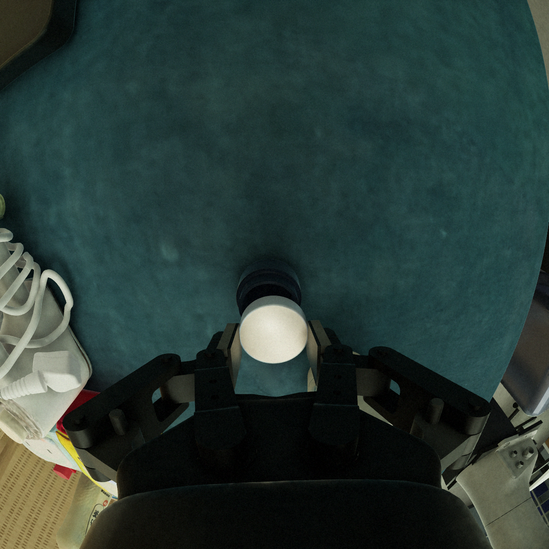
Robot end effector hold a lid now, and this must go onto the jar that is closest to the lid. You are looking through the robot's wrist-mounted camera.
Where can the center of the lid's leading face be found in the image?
(273, 325)
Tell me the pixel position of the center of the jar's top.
(268, 308)
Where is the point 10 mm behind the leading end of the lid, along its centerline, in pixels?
(273, 334)
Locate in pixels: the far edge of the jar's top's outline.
(268, 333)
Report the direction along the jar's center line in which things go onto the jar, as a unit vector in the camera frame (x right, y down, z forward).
[-0.01, -0.39, 0.92]
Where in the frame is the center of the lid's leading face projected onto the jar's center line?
(268, 310)
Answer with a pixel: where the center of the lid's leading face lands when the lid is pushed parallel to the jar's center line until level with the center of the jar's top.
(273, 323)
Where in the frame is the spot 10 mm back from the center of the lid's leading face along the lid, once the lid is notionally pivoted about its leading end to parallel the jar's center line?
(273, 335)
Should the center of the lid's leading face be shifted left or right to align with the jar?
left
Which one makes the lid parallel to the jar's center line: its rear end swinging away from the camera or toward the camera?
away
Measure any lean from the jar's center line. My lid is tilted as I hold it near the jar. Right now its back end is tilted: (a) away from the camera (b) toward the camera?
b
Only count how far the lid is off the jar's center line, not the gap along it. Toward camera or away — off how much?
10.7 mm away from the camera.
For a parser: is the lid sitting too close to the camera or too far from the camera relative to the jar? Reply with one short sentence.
It is too far from the camera.
